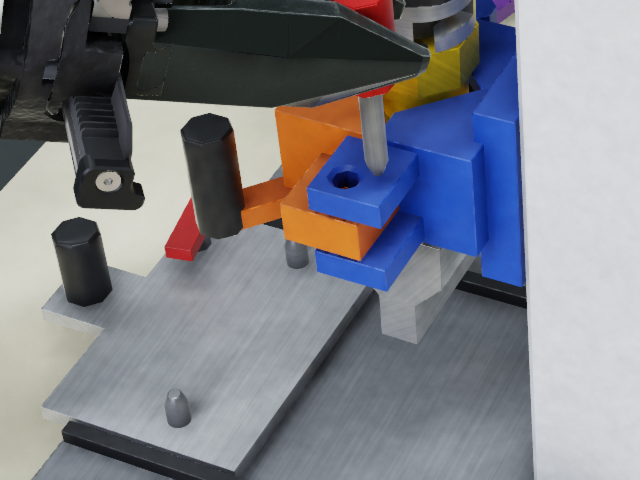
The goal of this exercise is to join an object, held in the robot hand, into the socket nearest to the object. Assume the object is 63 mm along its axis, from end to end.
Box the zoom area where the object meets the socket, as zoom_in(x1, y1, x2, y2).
zoom_in(320, 70, 480, 230)
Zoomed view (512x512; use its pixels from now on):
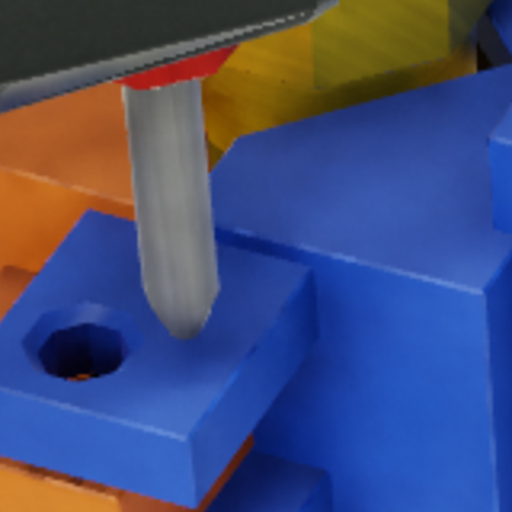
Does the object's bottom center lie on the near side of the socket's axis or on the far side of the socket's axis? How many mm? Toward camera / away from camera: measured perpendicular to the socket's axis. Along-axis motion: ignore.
near side, 1.3 mm
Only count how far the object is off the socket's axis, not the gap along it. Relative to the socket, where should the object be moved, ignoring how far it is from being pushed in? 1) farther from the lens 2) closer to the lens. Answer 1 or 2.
1
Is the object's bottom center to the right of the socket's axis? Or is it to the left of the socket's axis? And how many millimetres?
right, 8.7 mm
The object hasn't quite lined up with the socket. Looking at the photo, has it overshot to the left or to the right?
It has overshot to the right.
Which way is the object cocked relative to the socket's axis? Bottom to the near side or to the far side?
far side
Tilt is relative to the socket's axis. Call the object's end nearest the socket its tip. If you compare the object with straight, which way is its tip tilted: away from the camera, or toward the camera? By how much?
Away from the camera, 3 degrees
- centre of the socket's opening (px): (82, 341)
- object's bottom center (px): (185, 331)
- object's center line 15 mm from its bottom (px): (172, 198)
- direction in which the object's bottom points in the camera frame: [0.09, 0.71, 0.70]
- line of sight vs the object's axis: 47°
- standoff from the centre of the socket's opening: 1.1 mm
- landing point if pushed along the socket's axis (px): (186, 341)
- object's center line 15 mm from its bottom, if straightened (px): (172, 192)
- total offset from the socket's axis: 8.8 mm
